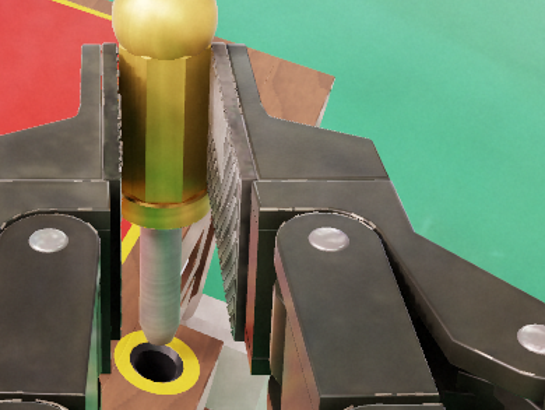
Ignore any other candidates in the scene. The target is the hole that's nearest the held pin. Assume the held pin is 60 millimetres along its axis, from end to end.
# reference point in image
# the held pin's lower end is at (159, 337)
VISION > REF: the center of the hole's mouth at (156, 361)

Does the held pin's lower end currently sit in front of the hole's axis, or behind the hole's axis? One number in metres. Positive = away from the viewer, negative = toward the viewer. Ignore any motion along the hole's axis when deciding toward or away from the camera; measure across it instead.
+0.002

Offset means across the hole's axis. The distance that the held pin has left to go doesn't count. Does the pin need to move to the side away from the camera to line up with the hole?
No

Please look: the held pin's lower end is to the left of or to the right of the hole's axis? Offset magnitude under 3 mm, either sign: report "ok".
ok

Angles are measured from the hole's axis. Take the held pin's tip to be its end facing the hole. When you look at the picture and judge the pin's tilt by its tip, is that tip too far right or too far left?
The tip is too far right.

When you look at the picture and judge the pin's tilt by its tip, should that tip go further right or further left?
The tip should go further left.

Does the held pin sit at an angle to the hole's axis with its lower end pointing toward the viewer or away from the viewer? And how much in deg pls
Toward, 0.9°
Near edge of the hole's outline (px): (152, 378)
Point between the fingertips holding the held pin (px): (162, 101)
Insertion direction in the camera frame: [-0.17, 0.87, 0.46]
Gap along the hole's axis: 0.003 m
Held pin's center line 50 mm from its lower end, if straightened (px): (235, 52)
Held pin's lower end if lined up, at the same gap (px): (160, 346)
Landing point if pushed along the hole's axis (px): (155, 352)
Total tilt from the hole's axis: 11.1°
